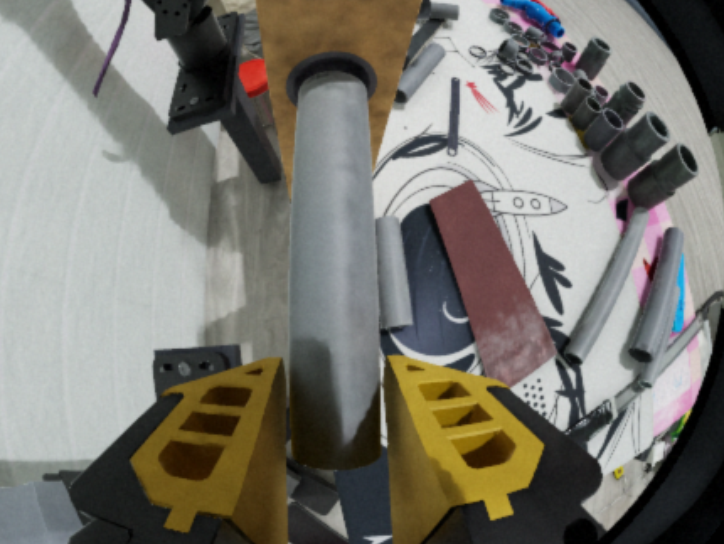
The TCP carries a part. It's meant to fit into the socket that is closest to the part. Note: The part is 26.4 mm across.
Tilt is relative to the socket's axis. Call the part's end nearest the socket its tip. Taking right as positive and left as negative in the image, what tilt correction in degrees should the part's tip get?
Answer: -5.2°
